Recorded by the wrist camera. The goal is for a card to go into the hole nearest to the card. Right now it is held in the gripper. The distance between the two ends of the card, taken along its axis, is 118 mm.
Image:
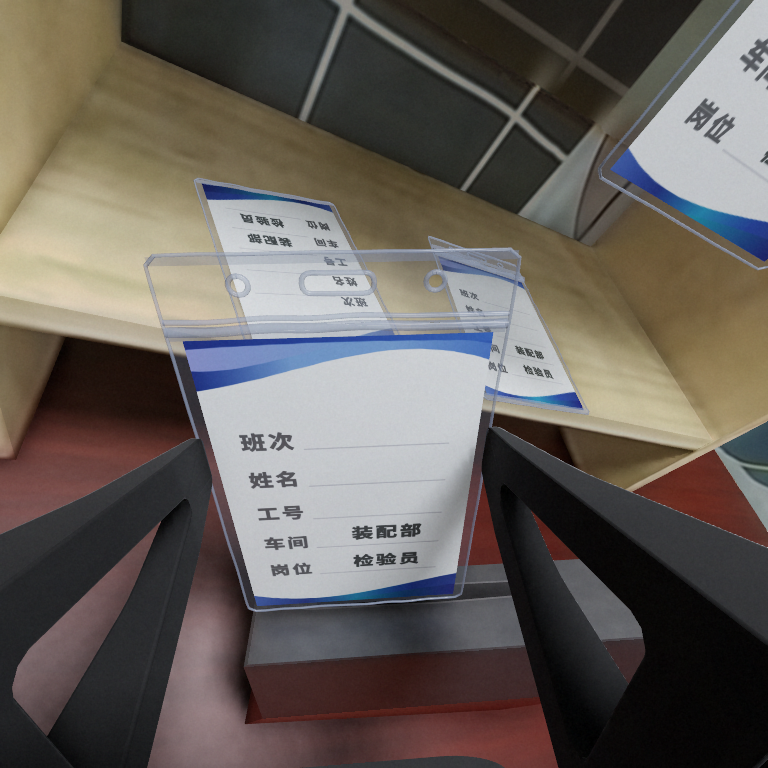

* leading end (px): [356, 604]
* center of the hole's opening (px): [424, 594]
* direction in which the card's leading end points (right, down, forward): [0.00, 0.83, 0.56]
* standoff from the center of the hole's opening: 2 mm
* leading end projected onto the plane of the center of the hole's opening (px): [356, 607]
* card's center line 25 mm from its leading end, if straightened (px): [354, 559]
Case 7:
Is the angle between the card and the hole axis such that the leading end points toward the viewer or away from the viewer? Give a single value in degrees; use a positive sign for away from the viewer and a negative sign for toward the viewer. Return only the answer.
-1
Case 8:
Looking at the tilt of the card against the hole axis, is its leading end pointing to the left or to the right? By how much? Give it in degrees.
1° right
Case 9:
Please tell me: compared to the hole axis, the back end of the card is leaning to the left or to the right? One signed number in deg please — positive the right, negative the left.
-1
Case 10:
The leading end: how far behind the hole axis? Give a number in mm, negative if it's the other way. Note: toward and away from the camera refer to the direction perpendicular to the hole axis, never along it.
-6
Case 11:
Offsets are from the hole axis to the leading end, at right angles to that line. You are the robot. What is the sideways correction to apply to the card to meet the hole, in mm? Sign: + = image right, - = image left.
+23 mm
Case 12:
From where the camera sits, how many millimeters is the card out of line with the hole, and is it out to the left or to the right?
23 mm, to the left
